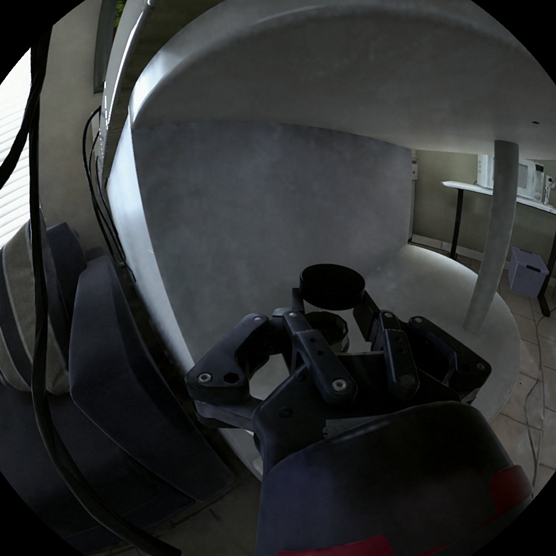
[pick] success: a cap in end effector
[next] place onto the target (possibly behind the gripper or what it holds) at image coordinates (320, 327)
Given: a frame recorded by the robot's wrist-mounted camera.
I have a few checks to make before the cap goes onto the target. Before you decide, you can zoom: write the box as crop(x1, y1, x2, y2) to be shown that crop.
crop(280, 260, 390, 370)
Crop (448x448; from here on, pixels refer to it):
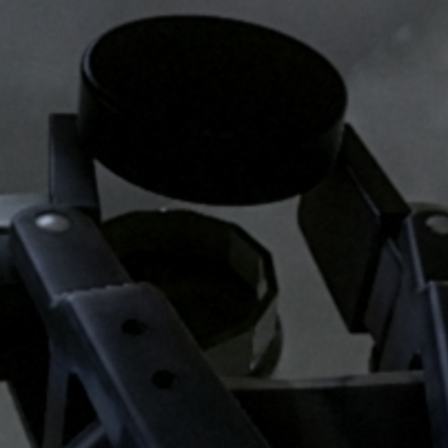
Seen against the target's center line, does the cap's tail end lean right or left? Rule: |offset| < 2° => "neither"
Right
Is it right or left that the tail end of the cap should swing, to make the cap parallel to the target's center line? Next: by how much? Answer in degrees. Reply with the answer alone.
Left, 6°
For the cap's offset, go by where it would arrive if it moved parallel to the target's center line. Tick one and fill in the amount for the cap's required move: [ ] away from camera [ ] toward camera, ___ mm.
Toward camera, 15.5 mm
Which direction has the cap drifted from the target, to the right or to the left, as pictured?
It has drifted to the right.
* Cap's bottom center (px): [207, 130]
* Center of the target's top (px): [164, 275]
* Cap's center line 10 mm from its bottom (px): [215, 79]
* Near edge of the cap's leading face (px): [209, 207]
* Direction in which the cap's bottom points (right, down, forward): [-0.02, 0.88, 0.47]
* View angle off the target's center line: 51°
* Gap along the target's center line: 19.3 mm
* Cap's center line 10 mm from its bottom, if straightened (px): [208, 78]
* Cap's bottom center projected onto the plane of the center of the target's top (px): [205, 221]
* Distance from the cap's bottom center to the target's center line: 17.0 mm
